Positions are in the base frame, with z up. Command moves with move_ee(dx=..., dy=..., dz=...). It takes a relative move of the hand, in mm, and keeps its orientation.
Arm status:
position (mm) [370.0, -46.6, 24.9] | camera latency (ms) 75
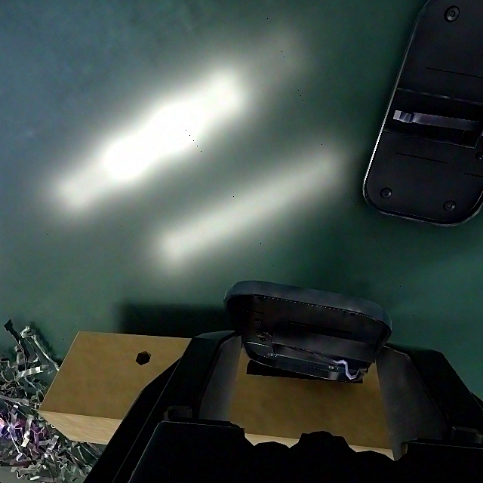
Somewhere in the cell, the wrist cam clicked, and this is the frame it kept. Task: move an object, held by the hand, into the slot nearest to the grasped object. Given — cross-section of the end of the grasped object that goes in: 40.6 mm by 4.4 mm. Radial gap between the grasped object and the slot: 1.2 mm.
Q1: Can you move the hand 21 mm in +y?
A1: move_ee(dx=0.0, dy=21.0, dz=0.0)
